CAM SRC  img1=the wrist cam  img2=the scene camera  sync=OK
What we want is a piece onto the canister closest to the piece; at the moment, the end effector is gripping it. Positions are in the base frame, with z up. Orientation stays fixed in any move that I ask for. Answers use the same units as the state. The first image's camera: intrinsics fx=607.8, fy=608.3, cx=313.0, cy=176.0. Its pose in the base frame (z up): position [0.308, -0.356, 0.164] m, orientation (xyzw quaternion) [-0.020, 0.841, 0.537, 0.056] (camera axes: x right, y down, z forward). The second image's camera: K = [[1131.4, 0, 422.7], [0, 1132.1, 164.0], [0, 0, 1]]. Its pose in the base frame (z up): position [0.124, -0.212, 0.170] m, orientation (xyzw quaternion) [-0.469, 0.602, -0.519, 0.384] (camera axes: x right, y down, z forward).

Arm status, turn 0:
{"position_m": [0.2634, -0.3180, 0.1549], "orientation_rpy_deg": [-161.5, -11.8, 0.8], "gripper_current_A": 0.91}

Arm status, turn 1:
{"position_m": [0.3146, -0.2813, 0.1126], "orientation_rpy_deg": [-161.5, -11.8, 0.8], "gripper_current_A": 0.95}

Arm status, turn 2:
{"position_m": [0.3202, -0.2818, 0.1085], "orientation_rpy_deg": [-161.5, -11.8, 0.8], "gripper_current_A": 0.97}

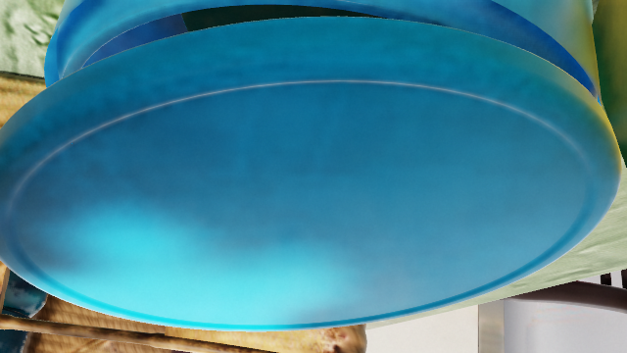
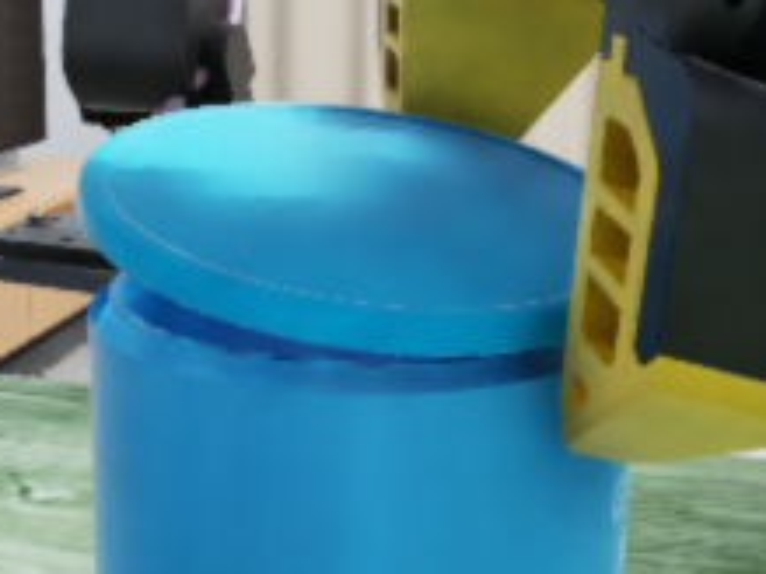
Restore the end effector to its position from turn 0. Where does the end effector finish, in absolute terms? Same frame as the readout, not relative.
[0.2634, -0.3180, 0.1549]
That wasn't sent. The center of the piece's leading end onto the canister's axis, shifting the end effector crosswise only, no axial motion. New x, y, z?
[0.3197, -0.2812, 0.1085]
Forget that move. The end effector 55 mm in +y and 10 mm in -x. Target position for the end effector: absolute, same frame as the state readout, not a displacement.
[0.3102, -0.2268, 0.1085]
